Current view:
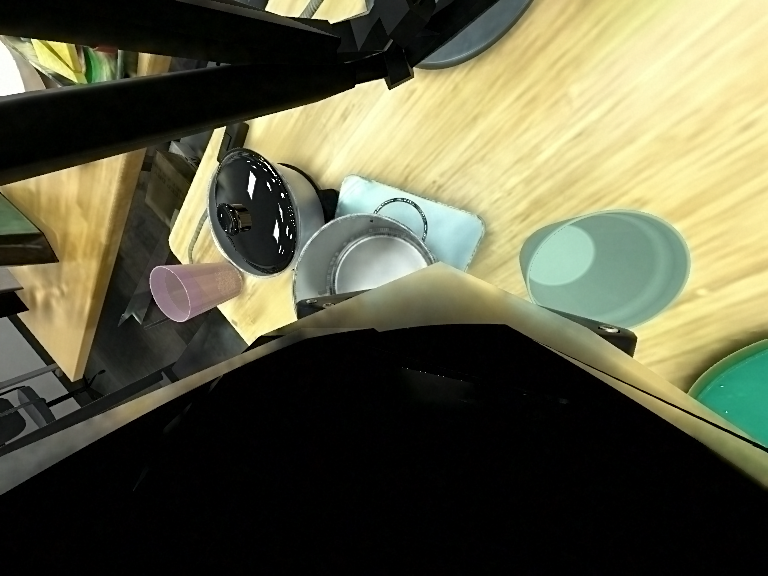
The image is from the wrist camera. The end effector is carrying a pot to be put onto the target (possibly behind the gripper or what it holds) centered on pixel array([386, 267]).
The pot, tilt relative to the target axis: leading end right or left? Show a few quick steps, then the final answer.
Leading end at [381, 286]
10 mm back along its center line: [378, 288]
If it were straight, that would be at [377, 289]
The difference has a component of 0.9 px right
At about 0.99 px/mm, that's 0.9 / 0.99 = 0.9 mm
Its rear end leans asin(0.9 / 10) = 5° that way, so its leading end points left
Answer: Left
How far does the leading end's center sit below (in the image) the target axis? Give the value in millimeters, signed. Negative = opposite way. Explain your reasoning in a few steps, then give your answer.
Leading end at [381, 286], target at [386, 267]
Gap along the axis ≈ 20.5 mm
Pushed straight on, it lands at [388, 281]
Its miss has a component of 13.6 px toward the bottom of the picture
Scale that way ≈ 0.92 px/mm
Offset = 13.6 / 0.92 = 14.8 mm
Answer: +14.8
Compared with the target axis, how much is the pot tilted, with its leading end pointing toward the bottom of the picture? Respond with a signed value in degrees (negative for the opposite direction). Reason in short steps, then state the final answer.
Leading end at [381, 286]
10 mm back along its center line: [378, 288]
If it were straight, that would be at [377, 289]
The difference has a component of 1.6 px toward the top of the picture
At about 1.01 px/mm, that's 1.6 / 1.01 = 1.6 mm
Its rear end leans asin(1.6 / 10) = 9° that way, so its leading end points toward the bottom of the picture
Answer: +9
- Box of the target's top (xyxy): [316, 170, 490, 354]
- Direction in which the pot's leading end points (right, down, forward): [0.25, -0.13, 0.96]
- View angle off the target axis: 23°
